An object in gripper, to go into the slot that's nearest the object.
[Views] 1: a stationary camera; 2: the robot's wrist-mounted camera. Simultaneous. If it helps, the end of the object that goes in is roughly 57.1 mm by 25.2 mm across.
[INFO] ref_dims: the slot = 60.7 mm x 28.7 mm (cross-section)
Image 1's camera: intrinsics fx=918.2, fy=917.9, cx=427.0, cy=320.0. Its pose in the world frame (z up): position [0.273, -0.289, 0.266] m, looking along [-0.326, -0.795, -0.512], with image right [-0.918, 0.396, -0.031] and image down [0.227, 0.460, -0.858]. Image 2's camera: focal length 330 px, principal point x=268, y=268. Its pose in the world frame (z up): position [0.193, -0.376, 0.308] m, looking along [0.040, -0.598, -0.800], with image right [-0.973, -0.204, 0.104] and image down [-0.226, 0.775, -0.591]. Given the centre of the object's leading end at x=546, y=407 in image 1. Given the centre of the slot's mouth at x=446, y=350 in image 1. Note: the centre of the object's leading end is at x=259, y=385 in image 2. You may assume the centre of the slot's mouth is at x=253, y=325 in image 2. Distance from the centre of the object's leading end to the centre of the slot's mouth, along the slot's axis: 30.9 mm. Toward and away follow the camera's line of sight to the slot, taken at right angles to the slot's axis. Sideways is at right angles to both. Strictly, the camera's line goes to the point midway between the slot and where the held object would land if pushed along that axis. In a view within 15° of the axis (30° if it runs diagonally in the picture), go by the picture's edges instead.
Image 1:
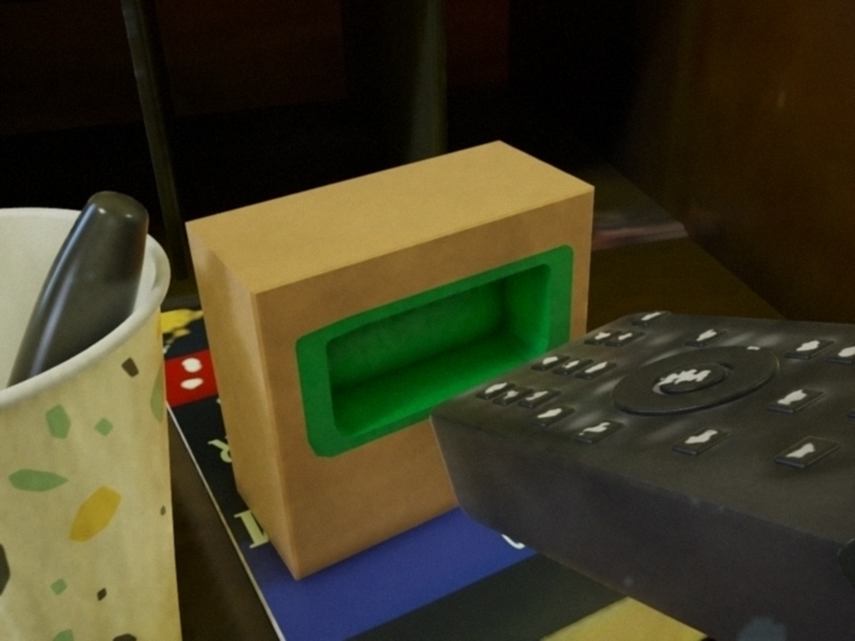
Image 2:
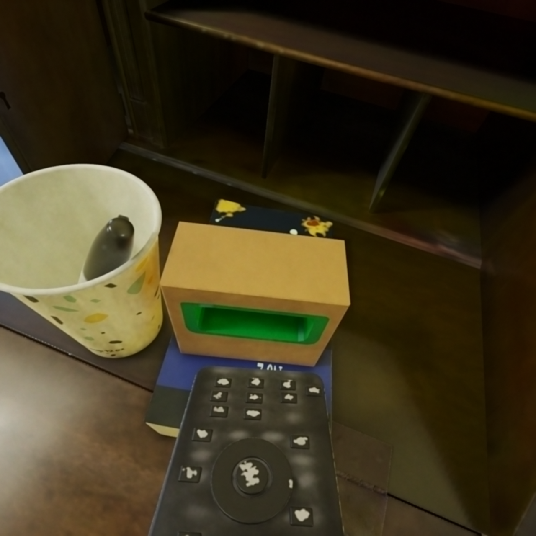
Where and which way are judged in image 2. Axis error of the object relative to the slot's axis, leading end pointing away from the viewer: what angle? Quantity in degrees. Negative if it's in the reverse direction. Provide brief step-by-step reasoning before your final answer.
If it were straight, the object would be seen about 73° from end-on
It's seen about 49° from end-on
Its back end leans 73 - 49 = 24° toward the viewer, so its leading end points away from the viewer
Final answer: 24

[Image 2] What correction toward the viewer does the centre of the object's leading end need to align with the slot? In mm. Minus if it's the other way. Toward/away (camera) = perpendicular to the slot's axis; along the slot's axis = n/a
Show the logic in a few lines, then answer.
Image 2: leading end at x=259, y=385, slot at x=253, y=325
Image 1: leading end at x=546, y=407, slot at x=446, y=350
Let g be the gap along the axis, d the offset away from image 2's camera, and s the offset to the right in image 2
s ≈ 5.7 mm
In image 2 it looks 27.7 mm out along the axis: 0.89 g + 0.45 d - 0.01 s = 27.7
In image 1 it looks -4.4 mm across the axis (down is positive): 0.6 d - 0.8 s = -4.4
Solving: g = 31.1 mm, d = 0.3 mm
Final answer: 0.3

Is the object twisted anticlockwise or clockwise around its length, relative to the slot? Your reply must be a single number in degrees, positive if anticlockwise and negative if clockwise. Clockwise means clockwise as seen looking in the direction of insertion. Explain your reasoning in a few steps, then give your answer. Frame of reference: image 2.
Across its leading end, its midline runs from x=203, y=381 to x=315, y=388
Matched to the slot, that would run from x=203, y=379 to x=314, y=391
So it's rolled about 4° anticlockwise
Final answer: 4
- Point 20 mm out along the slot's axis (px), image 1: x=495, y=391
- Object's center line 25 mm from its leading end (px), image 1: x=621, y=424
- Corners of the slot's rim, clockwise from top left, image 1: x=324, y=338, x=551, y=261, x=548, y=360, x=336, y=444
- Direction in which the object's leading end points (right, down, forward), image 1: [-0.45, -0.05, 0.89]
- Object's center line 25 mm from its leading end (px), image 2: x=255, y=434
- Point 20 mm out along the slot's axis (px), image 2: x=249, y=361
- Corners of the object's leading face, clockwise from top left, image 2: x=202, y=364, x=318, y=371, x=312, y=405, x=205, y=398
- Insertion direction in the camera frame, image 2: [0.07, -0.80, 0.60]
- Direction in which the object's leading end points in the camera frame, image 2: [0.04, -0.49, 0.87]
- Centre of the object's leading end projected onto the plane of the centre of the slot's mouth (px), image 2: x=264, y=326
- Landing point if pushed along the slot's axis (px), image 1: x=466, y=342

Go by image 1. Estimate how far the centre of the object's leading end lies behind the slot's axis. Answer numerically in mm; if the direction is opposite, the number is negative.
3.6

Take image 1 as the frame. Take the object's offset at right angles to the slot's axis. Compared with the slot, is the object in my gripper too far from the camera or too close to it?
It's too far from the camera.
